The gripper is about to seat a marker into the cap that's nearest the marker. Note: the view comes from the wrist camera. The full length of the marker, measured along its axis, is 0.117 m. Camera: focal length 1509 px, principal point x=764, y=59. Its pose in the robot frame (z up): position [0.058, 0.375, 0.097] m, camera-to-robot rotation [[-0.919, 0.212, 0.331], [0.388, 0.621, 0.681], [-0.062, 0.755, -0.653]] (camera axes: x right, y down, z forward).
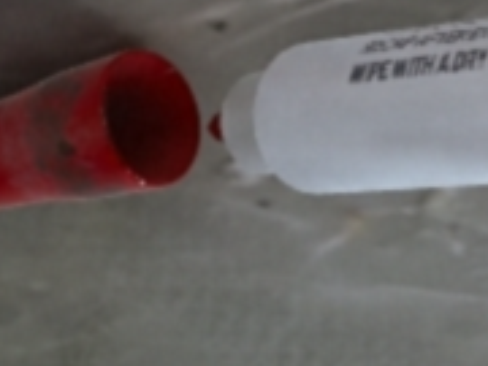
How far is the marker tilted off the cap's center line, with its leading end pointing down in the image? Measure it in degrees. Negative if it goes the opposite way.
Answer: -5

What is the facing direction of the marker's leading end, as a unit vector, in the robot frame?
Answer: [0.97, 0.10, -0.24]

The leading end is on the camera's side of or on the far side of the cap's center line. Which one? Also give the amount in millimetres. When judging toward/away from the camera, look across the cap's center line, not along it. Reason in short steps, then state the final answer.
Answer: Leading end at x=209, y=128, cap at x=152, y=117
Gap along the axis ≈ 6.9 mm
Pushed straight in, it lands at x=153, y=142
Its miss has a component of 5.7 px towards the camera
Scale that way ≈ 7.24 px/mm
Offset = 5.7 / 7.24 = 0.8 mm
=> camera's side, 0.8 mm

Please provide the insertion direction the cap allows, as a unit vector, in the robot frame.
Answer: [1.00, 0.00, 0.00]

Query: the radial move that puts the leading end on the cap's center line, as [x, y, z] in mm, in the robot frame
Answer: [0.0, -1.2, -2.2]

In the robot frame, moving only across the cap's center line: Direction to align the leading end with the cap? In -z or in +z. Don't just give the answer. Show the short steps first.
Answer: Move down in the image ≈ -2.4 mm, along [0.00, 0.73, 0.68]
Move away from the camera ≈ 0.8 mm, along [0.00, 0.68, -0.73]
z: -2.4 × 0.68 + 0.8 × -0.73 = -2.2 mm
=> -z

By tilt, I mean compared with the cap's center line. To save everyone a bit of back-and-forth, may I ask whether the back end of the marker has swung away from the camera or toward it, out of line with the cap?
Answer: Toward

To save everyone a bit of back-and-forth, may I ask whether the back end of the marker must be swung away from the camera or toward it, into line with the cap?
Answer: Away

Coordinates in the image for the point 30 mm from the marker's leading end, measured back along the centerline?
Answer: x=432, y=106

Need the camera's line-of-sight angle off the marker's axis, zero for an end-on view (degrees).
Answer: 37 deg

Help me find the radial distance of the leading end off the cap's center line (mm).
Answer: 2.5 mm
